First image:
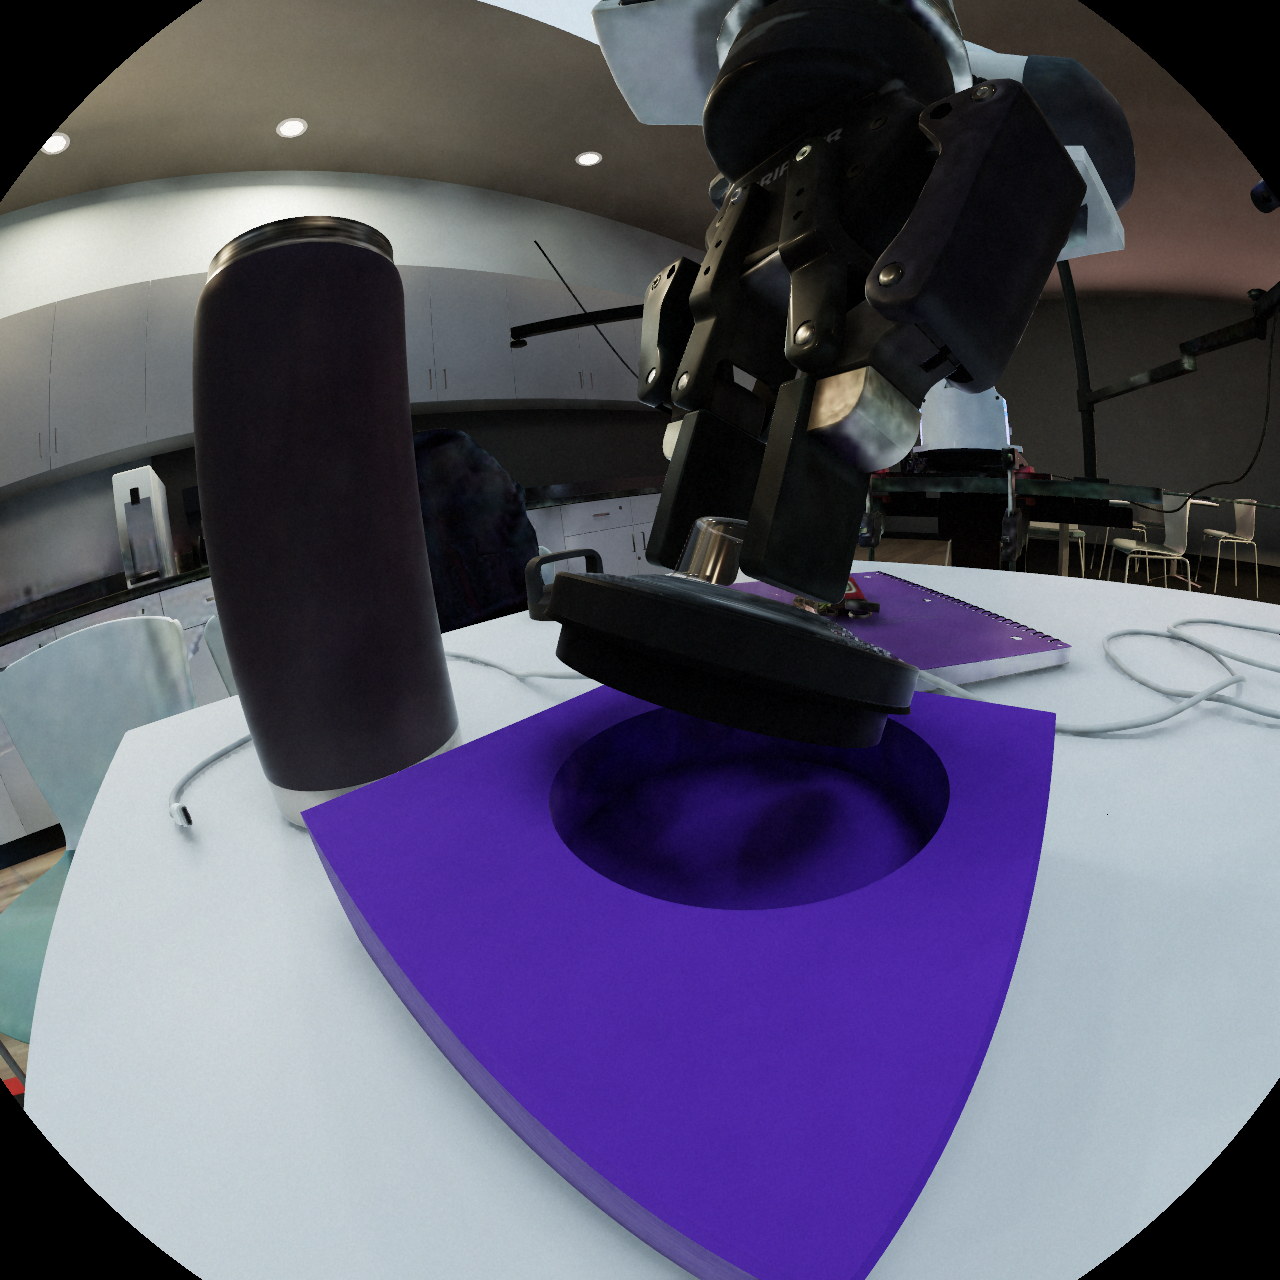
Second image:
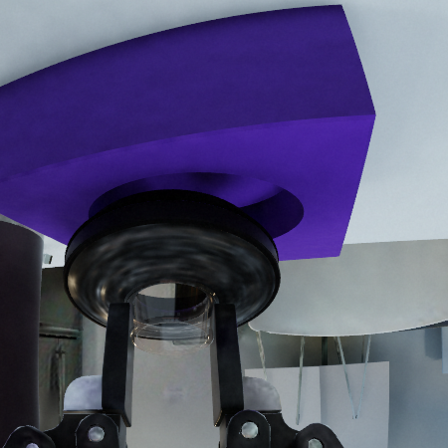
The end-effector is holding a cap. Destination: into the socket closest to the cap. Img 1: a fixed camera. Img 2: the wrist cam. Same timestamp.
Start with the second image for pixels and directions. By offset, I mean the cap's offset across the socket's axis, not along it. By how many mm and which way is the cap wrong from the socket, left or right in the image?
9.4 mm left
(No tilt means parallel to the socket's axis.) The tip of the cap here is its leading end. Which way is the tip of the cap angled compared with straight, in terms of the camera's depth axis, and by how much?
Away from the camera, 23°
